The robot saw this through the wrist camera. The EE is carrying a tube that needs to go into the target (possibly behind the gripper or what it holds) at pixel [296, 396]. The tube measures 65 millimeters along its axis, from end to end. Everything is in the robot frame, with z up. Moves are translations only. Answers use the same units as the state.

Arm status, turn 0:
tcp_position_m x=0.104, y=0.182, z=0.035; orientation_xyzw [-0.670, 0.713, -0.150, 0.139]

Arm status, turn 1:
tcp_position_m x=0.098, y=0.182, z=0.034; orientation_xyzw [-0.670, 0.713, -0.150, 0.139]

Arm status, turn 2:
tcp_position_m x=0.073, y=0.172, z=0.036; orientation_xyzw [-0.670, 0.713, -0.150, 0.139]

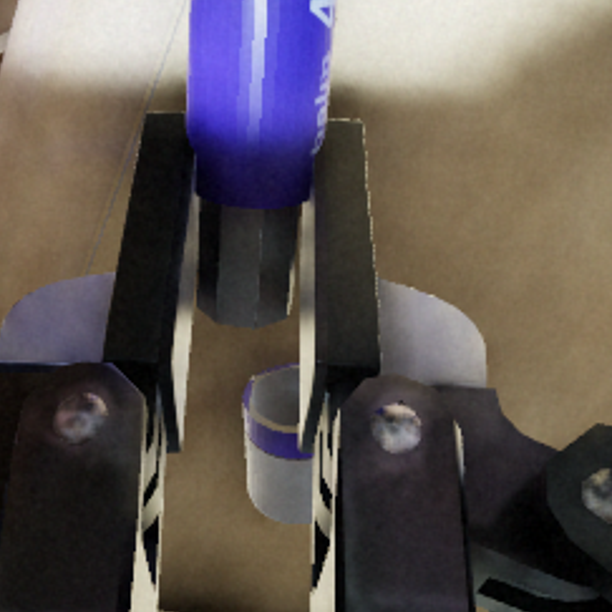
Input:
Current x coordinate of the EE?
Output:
0.073 m
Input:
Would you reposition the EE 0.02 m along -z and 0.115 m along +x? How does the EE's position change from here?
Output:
x=0.115, y=0.000, z=-0.020
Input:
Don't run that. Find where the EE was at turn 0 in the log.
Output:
x=0.104, y=0.182, z=0.035
